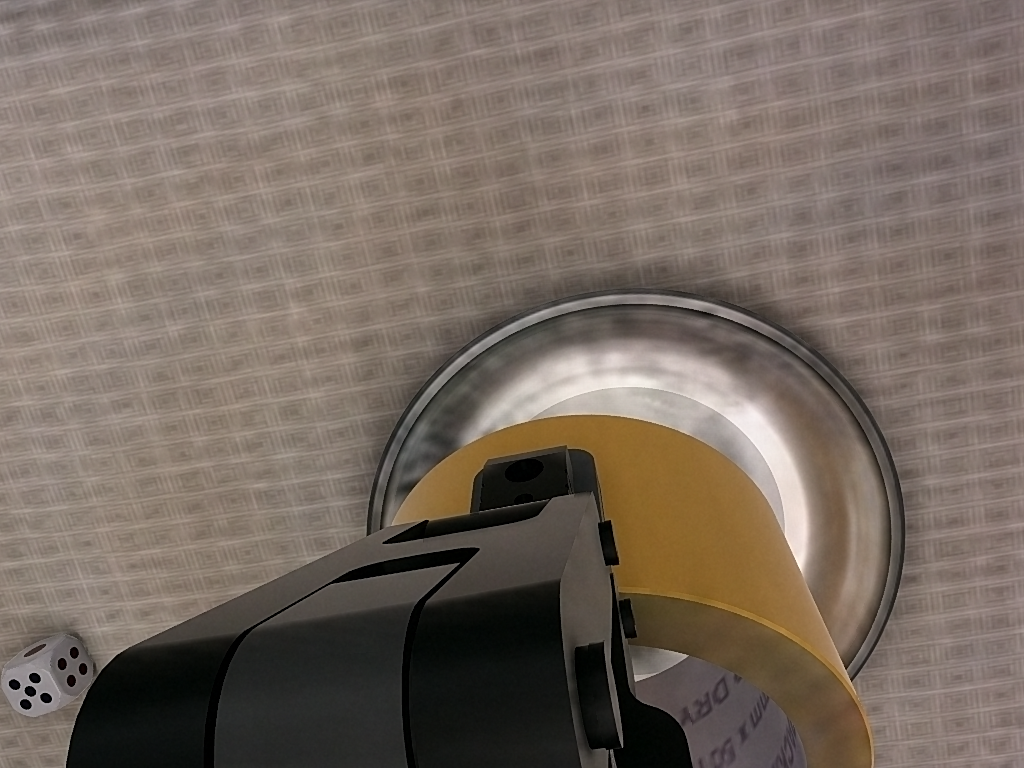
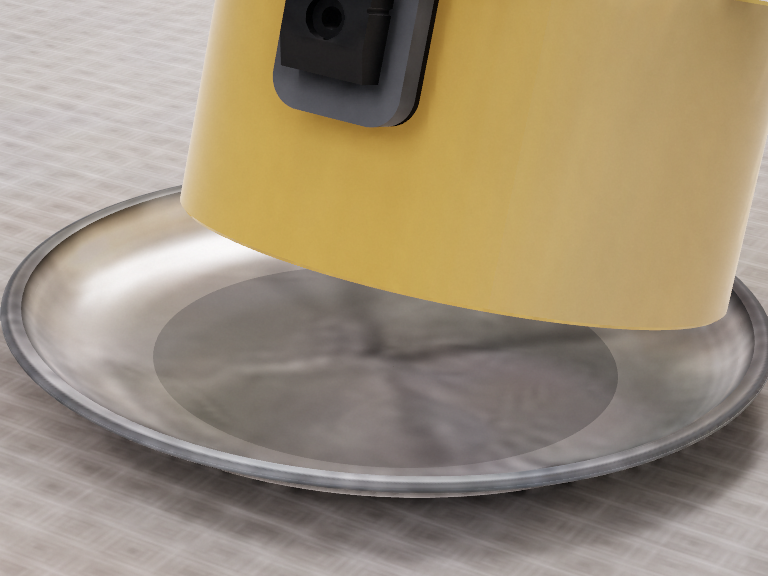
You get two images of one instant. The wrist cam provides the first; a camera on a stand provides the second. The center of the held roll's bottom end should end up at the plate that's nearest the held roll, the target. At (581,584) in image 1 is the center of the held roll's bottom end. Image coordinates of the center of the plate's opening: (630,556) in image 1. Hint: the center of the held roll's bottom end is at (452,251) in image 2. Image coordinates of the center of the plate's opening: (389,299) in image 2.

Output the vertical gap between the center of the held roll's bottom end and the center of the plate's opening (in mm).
13.1 mm
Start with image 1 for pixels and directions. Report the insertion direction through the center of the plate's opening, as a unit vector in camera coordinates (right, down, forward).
[0.06, -0.23, 0.97]
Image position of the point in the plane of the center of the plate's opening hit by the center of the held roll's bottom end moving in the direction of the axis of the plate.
(580,560)
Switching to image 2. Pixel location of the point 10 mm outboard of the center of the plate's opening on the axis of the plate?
(391,248)
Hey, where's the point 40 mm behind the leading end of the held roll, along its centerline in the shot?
(498,27)
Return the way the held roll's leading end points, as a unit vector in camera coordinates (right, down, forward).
[-0.19, 0.96, 0.19]
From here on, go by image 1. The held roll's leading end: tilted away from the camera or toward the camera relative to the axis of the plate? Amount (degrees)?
toward, 14.7°
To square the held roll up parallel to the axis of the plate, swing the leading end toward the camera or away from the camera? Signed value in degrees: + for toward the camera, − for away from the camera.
-14.7
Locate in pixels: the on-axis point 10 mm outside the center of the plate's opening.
(634,574)
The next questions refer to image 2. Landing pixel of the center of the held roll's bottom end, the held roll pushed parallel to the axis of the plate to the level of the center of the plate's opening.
(448,319)
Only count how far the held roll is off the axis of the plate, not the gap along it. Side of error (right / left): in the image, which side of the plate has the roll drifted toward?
Right
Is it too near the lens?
Yes
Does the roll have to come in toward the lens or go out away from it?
out
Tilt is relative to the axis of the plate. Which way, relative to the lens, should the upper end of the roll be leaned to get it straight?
Toward the lens
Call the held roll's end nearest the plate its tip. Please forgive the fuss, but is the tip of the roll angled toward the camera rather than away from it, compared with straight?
Yes
